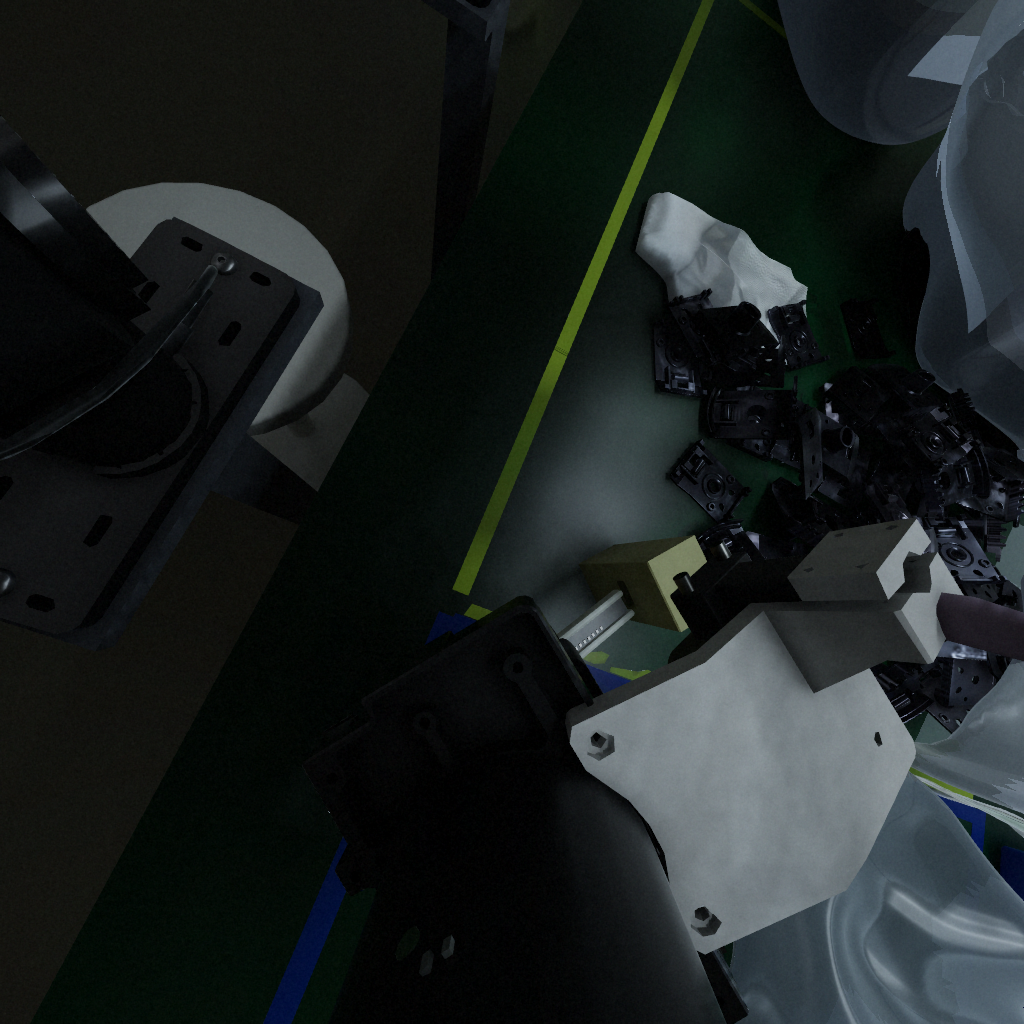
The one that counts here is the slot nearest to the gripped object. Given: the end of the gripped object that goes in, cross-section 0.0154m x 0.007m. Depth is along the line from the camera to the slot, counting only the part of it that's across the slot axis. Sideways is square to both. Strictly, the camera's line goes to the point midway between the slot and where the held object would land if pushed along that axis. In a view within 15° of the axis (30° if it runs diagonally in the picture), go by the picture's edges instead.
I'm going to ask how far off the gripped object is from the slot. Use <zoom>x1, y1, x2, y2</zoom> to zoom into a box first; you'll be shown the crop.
<zoom>540, 550, 690, 700</zoom>
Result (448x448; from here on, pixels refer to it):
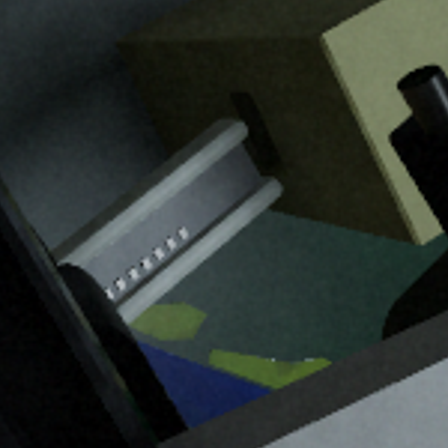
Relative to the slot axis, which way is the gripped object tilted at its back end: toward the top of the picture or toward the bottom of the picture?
down
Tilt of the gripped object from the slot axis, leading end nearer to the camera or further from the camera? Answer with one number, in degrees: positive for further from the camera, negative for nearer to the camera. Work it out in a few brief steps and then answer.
Leading end at (254, 153)
30 mm back along its center line: (128, 255)
If it were straight, that would be at (112, 237)
The difference has a component of 3.6 px nearer to the camera
At about 1.8 px/mm, that's 3.6 / 1.8 = 2.0 mm
Its back end leans asin(2.0 / 30) = 4° that way, so its leading end points further from the camera
Answer: 4
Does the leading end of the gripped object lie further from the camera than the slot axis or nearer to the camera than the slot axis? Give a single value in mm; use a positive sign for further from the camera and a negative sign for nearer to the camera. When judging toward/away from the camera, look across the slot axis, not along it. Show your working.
Leading end at (254, 153), slot at (258, 133)
Gap along the axis ≈ 3.0 mm
Pushed straight in, it lands at (267, 145)
Its miss has a component of 1.6 px nearer to the camera
Scale that way ≈ 2.49 px/mm
Offset = 1.6 / 2.49 = 0.6 mm
Answer: -0.6
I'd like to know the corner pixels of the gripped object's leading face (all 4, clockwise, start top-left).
(220, 115), (243, 115), (289, 192), (264, 190)
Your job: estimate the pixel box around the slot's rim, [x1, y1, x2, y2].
[227, 90, 290, 177]
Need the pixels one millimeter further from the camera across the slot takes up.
2.5
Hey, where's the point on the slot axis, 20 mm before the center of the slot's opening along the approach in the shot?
(165, 187)
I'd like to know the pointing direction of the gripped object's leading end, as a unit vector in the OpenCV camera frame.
[0.80, -0.47, 0.38]
